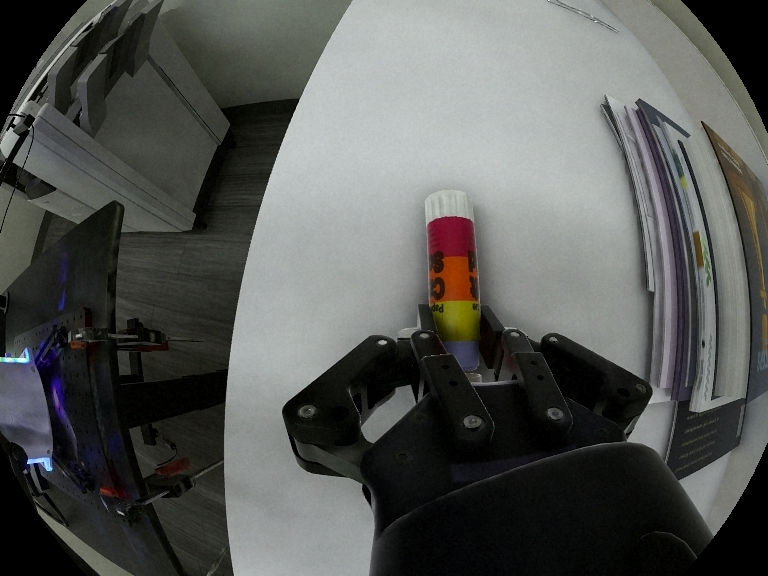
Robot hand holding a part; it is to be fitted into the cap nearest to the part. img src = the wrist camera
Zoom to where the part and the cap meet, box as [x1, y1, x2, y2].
[310, 200, 540, 430]
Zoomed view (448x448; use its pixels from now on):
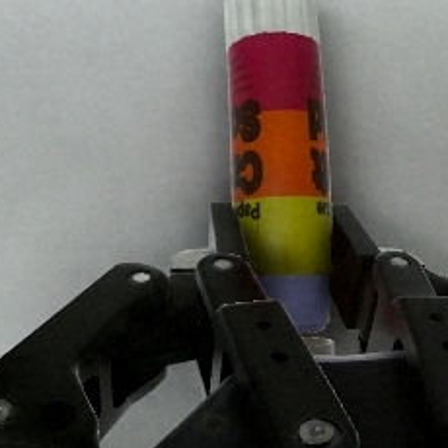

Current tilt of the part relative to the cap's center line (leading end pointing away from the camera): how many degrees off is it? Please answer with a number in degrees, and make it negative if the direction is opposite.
0

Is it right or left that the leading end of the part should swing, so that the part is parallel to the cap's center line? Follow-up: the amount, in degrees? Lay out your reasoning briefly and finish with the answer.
Leading end at (283, 330)
50 mm back along its center line: (279, 159)
If it were straight, that would be at (280, 159)
The difference has a component of 0.2 px left
At about 3.36 px/mm, that's 0.2 / 3.36 = 0.1 mm
Its rear end leans asin(0.1 / 50) = 0° that way
Answer: 0°

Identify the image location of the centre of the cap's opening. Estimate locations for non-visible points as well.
(283, 342)

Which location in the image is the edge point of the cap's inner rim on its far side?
(283, 337)

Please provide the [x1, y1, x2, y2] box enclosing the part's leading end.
[241, 326, 325, 334]

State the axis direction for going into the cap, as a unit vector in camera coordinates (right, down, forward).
[-0.01, 0.98, -0.19]

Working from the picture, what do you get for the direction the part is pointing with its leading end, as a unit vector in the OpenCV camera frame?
[-0.01, 0.98, -0.19]

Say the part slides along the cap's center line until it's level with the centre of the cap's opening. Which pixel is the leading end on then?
(283, 341)
